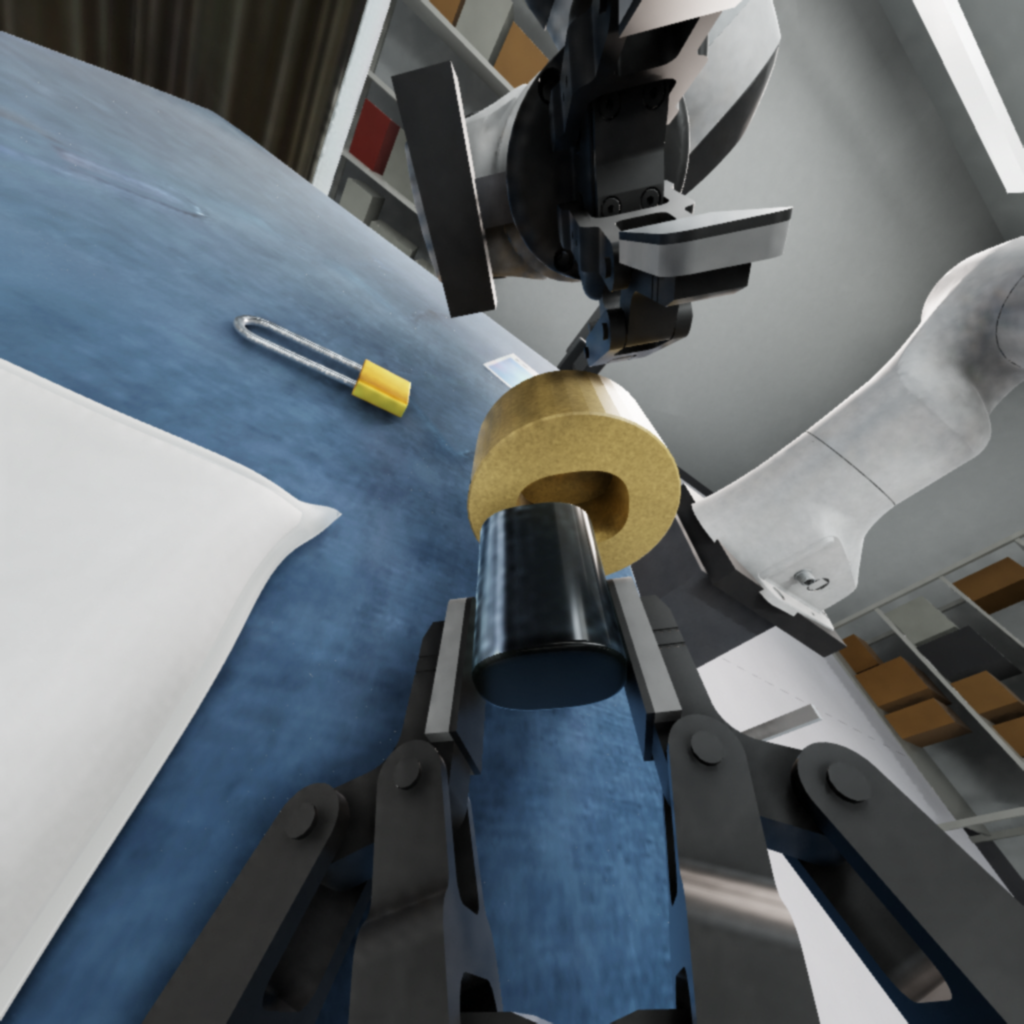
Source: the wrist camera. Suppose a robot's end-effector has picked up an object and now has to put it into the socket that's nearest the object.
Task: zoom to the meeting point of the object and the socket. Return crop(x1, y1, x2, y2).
crop(350, 450, 660, 760)
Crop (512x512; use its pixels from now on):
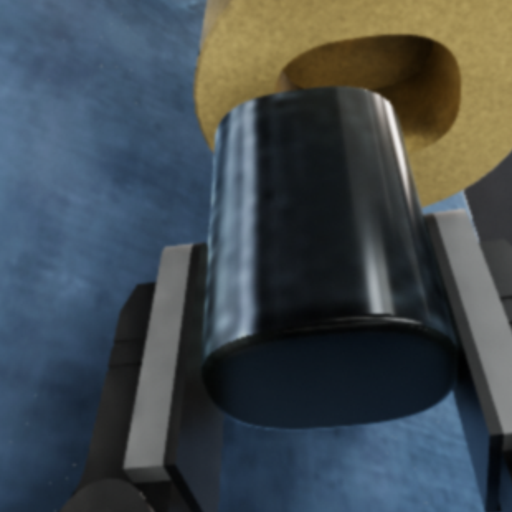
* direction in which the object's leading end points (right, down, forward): [-0.02, -0.64, 0.77]
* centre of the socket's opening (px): (367,103)
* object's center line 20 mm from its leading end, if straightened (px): (313,221)
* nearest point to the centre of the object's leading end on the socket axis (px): (373,134)
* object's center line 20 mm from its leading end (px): (315,224)
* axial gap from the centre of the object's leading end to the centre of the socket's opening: 10.5 mm
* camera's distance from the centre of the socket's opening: 13.7 cm
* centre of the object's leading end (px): (308,147)
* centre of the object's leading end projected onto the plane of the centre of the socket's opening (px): (306,115)
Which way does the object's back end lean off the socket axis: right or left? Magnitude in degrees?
1° right
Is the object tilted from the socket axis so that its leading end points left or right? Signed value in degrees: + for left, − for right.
+1
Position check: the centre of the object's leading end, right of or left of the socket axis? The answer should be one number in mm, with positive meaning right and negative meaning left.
-13.5
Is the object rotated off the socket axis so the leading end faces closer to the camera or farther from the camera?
closer
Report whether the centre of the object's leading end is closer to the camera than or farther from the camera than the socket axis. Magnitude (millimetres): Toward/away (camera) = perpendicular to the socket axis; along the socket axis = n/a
1.2 mm farther
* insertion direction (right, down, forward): [0.00, -0.61, 0.79]
